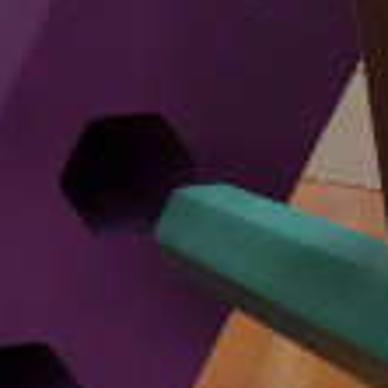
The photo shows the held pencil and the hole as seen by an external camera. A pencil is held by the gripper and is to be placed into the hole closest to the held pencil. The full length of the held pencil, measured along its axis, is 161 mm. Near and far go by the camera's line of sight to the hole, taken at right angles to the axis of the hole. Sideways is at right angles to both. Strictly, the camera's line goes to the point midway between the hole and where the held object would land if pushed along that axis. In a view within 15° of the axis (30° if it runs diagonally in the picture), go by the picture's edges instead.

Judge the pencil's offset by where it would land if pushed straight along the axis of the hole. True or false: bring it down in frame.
False
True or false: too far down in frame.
True
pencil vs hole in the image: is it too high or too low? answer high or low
low
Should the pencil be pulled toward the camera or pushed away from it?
pulled
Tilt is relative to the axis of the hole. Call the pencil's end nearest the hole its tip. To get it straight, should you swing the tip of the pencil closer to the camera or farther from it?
closer
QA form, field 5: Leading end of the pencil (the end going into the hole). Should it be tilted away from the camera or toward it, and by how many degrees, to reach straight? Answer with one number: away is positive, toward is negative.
-7°
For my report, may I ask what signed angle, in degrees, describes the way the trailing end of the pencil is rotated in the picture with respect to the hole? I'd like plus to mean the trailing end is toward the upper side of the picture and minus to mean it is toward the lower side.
+2°
